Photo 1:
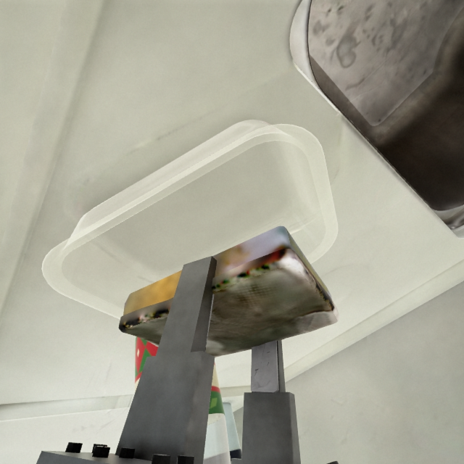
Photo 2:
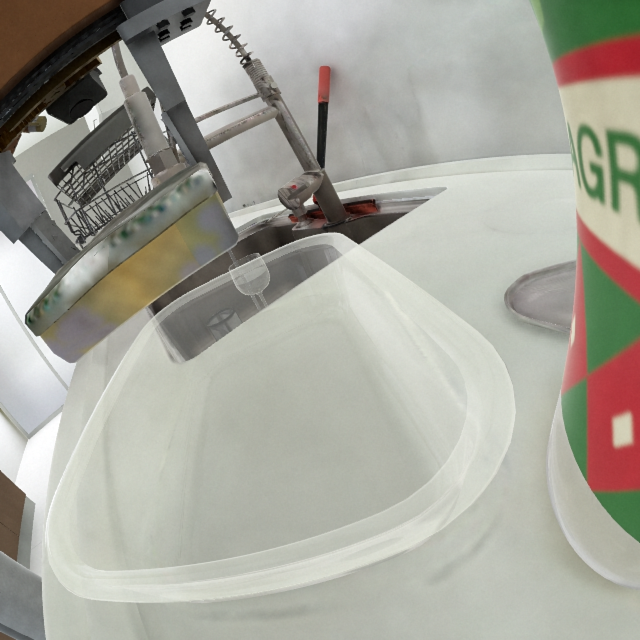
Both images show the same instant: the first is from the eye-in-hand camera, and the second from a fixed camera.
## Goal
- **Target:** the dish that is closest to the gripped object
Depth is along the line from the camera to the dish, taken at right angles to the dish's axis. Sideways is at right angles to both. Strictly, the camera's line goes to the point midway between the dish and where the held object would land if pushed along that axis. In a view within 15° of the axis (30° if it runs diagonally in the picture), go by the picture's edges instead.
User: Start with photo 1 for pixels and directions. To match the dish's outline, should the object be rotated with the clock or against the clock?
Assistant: with
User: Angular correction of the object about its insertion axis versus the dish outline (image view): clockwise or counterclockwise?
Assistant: clockwise
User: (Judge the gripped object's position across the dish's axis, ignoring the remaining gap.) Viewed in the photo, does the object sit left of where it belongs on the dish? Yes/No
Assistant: No
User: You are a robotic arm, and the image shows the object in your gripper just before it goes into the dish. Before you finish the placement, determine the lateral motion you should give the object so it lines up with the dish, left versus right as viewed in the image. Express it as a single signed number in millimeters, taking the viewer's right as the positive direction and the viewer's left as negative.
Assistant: -8 mm
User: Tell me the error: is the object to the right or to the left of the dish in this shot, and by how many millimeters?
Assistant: To the right, 8 millimeters
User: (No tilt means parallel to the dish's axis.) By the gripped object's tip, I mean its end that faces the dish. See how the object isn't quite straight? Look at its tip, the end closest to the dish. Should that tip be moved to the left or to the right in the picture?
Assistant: Left
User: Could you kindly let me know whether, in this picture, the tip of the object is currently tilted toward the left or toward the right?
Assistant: The tip is tilted toward the right.
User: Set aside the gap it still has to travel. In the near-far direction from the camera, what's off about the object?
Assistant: It's too near the camera.
